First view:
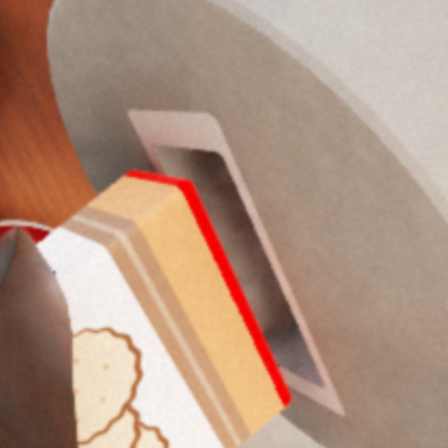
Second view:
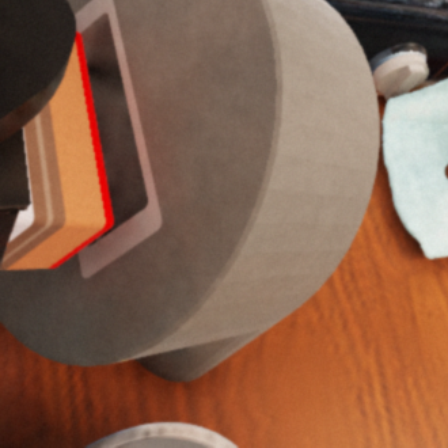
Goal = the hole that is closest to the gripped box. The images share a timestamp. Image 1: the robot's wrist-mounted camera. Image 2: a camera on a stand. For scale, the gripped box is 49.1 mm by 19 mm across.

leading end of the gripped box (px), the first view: (219, 289)
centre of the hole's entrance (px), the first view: (243, 274)
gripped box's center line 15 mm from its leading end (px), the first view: (152, 343)
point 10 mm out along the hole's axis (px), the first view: (197, 313)
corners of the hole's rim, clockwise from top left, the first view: (146, 137), (221, 153), (329, 395), (257, 353)
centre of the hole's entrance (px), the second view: (96, 124)
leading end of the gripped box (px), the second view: (71, 144)
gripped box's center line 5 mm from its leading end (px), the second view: (48, 141)
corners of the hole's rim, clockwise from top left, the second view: (52, 53), (107, 11), (150, 209), (85, 248)
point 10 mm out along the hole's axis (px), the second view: (51, 116)
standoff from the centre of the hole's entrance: 2.8 mm
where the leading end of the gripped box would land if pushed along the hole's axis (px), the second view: (83, 146)
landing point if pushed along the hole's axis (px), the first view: (231, 278)
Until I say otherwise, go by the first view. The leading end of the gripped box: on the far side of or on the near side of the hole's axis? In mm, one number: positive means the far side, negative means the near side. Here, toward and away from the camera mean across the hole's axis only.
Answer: 5.8
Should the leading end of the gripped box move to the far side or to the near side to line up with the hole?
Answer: near side
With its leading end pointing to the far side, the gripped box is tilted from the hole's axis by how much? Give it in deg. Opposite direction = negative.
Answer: 1.0
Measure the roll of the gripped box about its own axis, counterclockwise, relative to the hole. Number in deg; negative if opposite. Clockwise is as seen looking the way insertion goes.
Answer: 0.7
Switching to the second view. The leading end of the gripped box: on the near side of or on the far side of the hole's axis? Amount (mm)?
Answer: 2.6 mm to the far side
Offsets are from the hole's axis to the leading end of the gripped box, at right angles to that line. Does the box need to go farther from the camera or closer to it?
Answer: Closer to the camera, by 2.6 mm.
